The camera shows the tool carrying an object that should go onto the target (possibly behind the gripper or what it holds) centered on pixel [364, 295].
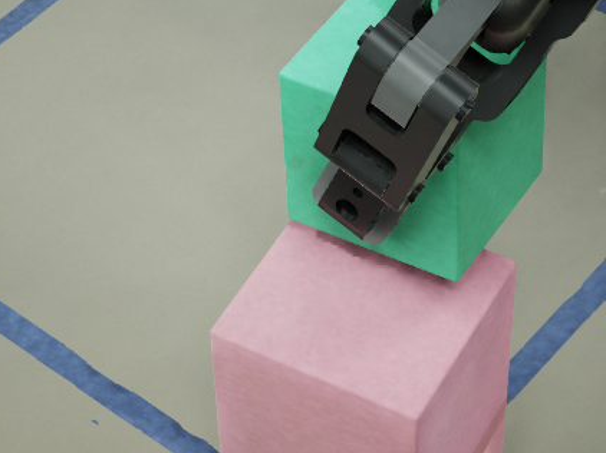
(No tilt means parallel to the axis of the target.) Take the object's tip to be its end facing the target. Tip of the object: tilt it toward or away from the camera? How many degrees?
Away, 5°
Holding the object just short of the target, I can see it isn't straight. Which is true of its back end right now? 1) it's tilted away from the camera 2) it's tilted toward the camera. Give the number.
1
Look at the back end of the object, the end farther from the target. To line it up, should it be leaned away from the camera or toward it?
Toward it
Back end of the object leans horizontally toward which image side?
Left
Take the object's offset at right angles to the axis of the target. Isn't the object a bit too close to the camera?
No
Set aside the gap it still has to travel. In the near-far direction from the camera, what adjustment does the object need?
Move it nearer the camera.
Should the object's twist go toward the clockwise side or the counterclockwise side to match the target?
counterclockwise
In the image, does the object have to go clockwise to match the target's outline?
No.
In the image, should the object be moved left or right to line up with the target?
Left
